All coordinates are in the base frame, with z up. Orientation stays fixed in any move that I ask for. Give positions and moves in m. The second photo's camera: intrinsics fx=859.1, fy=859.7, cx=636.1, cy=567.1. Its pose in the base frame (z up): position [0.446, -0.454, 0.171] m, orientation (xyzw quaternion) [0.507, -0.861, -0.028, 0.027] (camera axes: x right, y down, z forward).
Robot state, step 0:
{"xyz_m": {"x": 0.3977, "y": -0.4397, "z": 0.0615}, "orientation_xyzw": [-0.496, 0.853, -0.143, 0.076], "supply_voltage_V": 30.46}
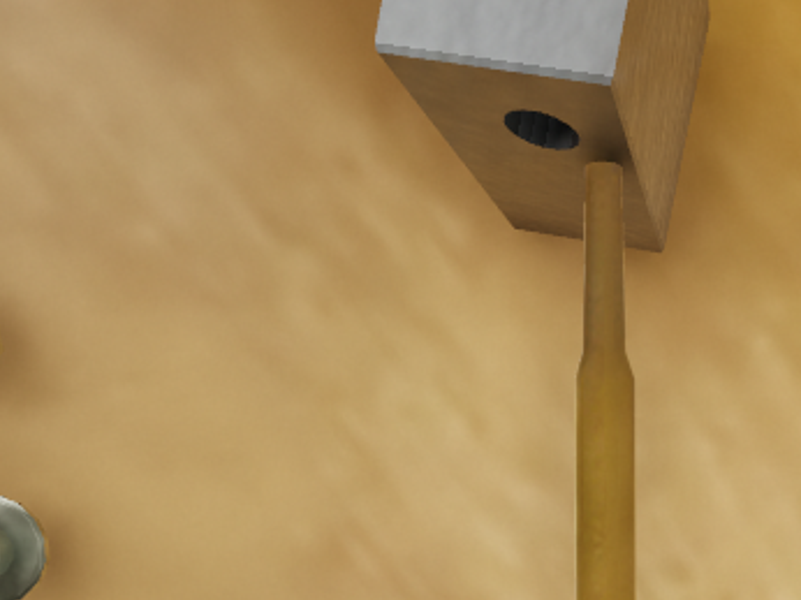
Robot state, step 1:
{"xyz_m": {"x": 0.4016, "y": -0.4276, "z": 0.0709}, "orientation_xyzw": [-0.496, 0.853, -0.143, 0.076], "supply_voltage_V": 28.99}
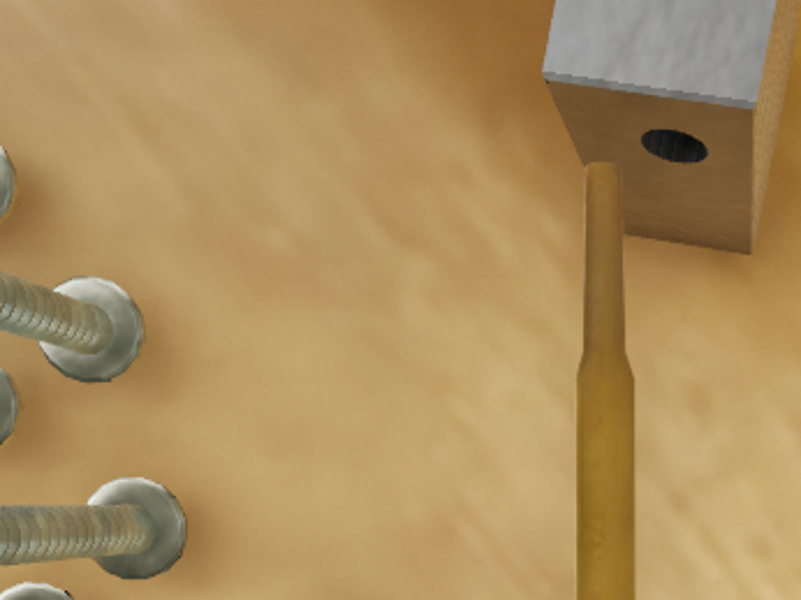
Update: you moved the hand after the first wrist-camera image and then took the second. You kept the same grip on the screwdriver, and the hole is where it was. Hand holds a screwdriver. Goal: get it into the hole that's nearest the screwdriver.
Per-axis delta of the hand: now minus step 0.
{"x": 0.0039, "y": 0.0121, "z": 0.0094}
